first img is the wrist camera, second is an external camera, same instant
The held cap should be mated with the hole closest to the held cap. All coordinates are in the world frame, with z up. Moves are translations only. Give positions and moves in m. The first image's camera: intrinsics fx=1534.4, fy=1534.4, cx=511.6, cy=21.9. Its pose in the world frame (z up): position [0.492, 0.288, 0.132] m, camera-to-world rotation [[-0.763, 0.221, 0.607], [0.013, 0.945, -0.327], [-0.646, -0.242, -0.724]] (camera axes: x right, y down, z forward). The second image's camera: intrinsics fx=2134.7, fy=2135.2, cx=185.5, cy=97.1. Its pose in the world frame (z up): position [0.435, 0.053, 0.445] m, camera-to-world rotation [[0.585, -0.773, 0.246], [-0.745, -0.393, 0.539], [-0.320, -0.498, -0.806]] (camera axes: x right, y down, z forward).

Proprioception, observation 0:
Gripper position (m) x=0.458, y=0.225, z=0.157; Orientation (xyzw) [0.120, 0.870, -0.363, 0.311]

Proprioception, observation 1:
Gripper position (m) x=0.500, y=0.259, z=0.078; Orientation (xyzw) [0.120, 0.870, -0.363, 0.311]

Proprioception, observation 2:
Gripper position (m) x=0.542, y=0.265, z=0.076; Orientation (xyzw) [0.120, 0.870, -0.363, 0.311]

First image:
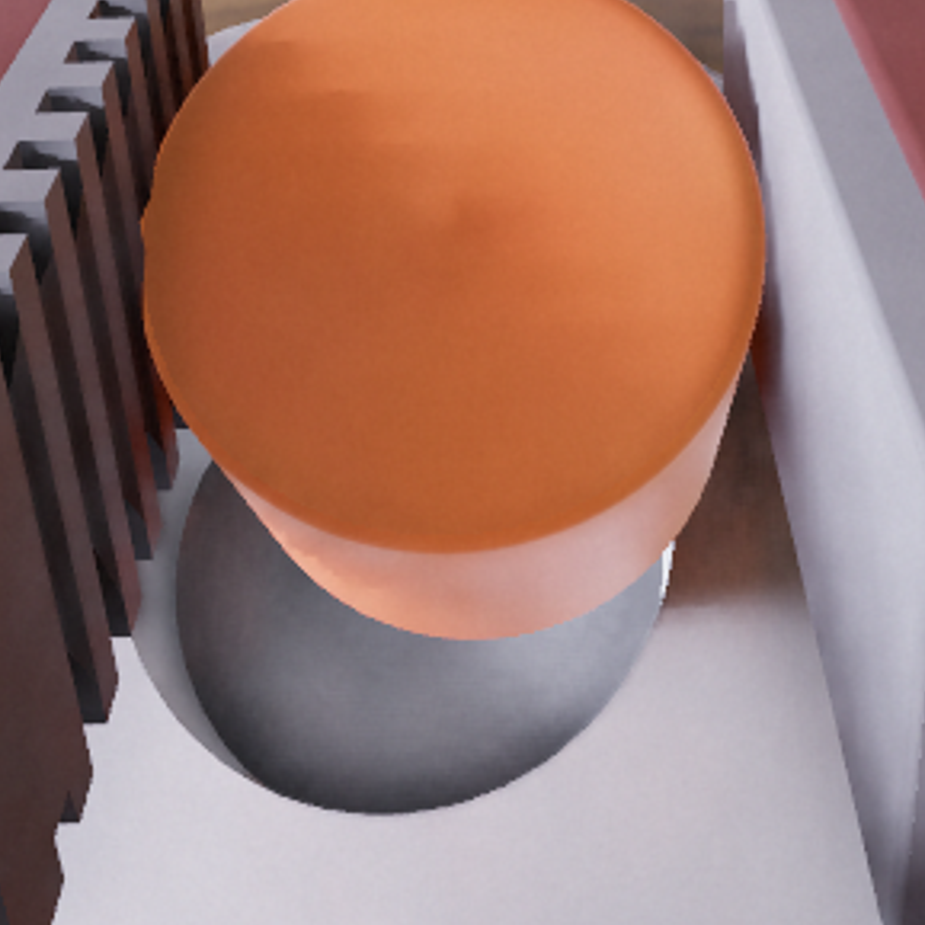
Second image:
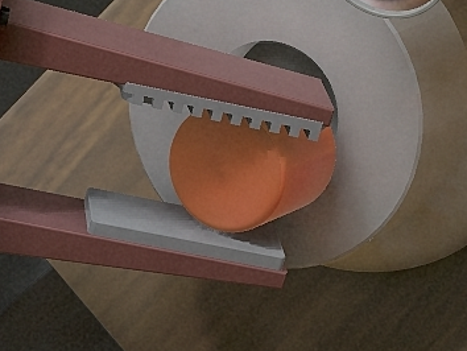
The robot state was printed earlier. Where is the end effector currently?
x=0.542, y=0.265, z=0.076

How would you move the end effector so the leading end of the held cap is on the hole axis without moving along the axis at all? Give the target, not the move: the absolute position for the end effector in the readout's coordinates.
x=0.545, y=0.270, z=0.080

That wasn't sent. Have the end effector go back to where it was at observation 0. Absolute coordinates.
x=0.458, y=0.225, z=0.157
